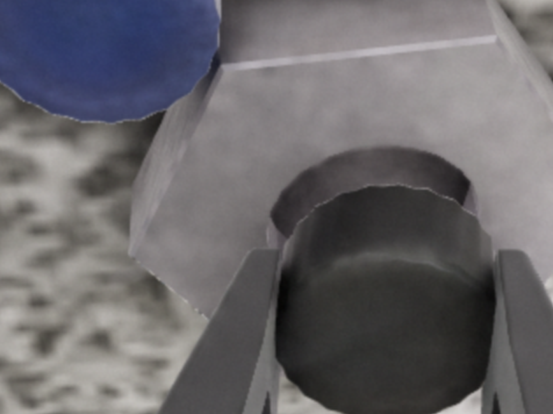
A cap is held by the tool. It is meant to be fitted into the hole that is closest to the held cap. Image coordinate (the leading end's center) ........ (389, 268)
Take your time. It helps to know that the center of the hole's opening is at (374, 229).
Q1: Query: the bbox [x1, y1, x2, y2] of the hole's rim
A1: [266, 145, 480, 303]

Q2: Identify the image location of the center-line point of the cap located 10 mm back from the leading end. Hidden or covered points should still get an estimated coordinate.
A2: (387, 326)

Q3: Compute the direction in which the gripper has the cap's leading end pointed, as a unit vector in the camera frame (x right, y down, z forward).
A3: [0.00, -0.62, 0.78]

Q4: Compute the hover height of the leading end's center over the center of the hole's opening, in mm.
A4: 11.9

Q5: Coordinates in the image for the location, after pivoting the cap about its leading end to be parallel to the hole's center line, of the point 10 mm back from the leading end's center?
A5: (400, 332)

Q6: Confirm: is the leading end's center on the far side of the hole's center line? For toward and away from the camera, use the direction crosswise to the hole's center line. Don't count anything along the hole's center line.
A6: no

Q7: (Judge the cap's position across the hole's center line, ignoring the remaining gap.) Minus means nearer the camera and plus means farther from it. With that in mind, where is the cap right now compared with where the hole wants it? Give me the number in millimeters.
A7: -4.6 mm

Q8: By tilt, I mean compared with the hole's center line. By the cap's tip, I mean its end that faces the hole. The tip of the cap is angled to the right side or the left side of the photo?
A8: It is angled to the right side.

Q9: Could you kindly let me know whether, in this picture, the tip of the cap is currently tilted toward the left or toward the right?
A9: The tip is tilted toward the right.

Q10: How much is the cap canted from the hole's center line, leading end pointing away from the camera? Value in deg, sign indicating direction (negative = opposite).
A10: 7
